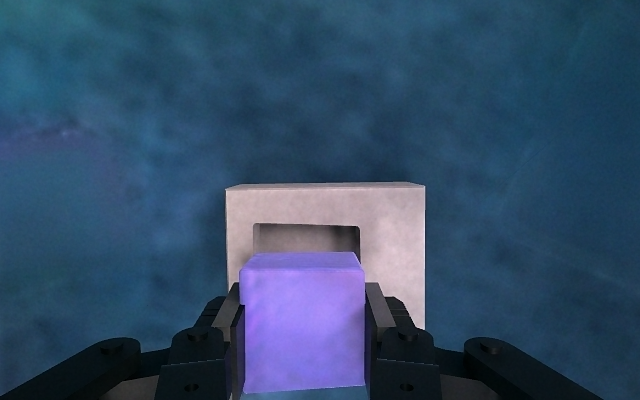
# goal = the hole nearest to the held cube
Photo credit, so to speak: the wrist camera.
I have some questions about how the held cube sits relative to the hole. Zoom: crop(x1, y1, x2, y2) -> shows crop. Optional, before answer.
crop(220, 180, 430, 390)
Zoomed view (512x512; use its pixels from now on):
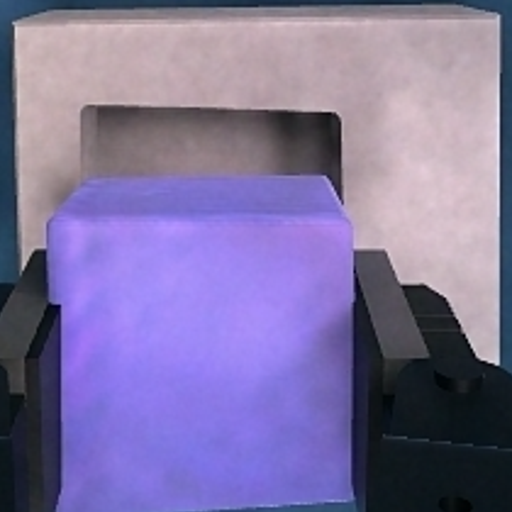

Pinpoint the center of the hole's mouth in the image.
[211, 231]

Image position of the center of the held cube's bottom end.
[210, 289]

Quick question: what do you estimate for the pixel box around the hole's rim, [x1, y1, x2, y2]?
[75, 102, 345, 359]

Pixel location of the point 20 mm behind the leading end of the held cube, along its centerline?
[208, 329]

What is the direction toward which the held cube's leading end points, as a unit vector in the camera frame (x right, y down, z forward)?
[-0.01, -0.05, 1.00]

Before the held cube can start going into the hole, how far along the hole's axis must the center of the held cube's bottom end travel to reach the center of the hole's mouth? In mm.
Hard to tell when looking along the axis: probably 0 to 18 mm. A look from the side would help.

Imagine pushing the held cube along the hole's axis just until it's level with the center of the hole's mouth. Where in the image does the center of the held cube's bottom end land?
[212, 265]

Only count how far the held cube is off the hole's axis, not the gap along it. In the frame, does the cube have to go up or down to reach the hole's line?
It has to go up in the frame.

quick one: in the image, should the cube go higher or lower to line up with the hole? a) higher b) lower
a

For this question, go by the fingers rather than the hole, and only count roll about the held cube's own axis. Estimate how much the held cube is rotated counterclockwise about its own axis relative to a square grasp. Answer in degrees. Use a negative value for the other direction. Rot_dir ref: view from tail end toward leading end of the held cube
3

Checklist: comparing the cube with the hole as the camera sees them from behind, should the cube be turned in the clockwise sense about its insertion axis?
Yes

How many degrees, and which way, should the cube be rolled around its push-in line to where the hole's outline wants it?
2° clockwise.

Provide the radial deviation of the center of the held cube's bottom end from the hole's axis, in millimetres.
5.6
